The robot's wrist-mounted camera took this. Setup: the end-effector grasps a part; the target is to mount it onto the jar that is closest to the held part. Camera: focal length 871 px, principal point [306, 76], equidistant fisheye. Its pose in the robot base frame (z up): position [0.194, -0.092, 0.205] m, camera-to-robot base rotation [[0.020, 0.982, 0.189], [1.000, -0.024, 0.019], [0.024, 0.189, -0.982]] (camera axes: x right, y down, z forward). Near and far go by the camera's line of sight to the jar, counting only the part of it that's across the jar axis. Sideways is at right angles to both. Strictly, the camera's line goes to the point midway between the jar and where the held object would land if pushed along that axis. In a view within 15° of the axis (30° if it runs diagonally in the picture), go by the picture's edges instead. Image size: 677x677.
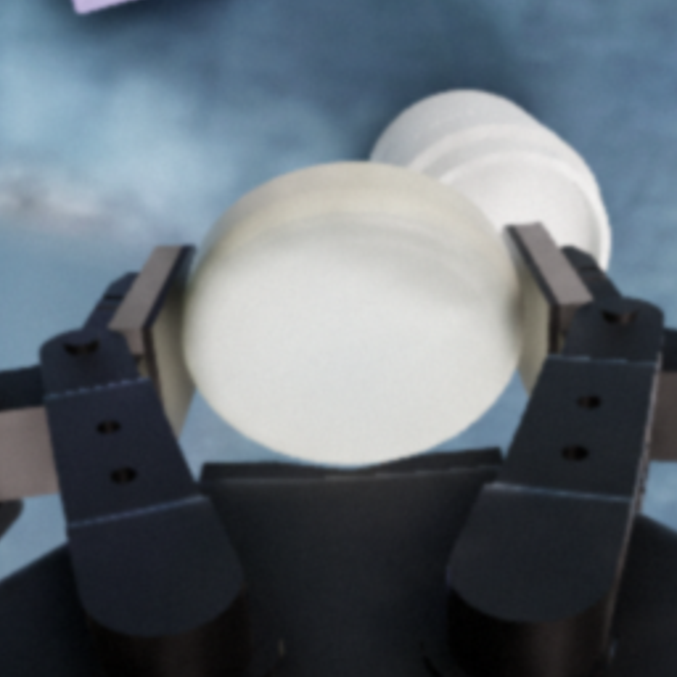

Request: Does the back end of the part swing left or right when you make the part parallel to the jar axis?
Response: right
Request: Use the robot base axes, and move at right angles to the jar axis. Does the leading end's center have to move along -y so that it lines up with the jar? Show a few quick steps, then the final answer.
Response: Move right ≈ 29.1 mm, along [-0.36, 0.93, 0.00]
Move to the far side ≈ 14.2 mm, along [0.93, 0.36, 0.00]
y: 29.1 × 0.93 + 14.2 × 0.36 = 32.2 mm
=> no
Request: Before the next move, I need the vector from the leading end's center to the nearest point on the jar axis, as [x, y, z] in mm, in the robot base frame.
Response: [2.8, 32.3, 0.0]
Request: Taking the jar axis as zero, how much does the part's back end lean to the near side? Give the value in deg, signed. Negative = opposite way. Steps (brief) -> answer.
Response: Leading end at [351, 305]
10 mm back along its center line: [353, 342]
If it were straight, that would be at [356, 332]
The difference has a component of 9.2 px to the far side
At about 5.56 px/mm, that's 9.2 / 5.56 = 1.7 mm
Its back end leans asin(1.7 / 10) = 10° that way, so its leading end points to the near side
=> -10
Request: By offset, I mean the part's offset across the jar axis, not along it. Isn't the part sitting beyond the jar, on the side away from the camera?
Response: No
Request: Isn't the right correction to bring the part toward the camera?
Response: No
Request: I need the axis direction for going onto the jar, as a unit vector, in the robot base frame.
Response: [0.00, 0.00, -1.00]
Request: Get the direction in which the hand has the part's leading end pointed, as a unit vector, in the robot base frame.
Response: [-0.20, 0.05, -0.98]
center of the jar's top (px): [506, 258]
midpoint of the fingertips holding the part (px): [352, 293]
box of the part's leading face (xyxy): [188, 160, 513, 420]
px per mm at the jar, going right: 5.0
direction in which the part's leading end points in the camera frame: [0.02, -0.38, 0.93]
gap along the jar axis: 23.2 mm
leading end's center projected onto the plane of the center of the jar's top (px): [343, 252]
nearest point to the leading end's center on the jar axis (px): [537, 308]
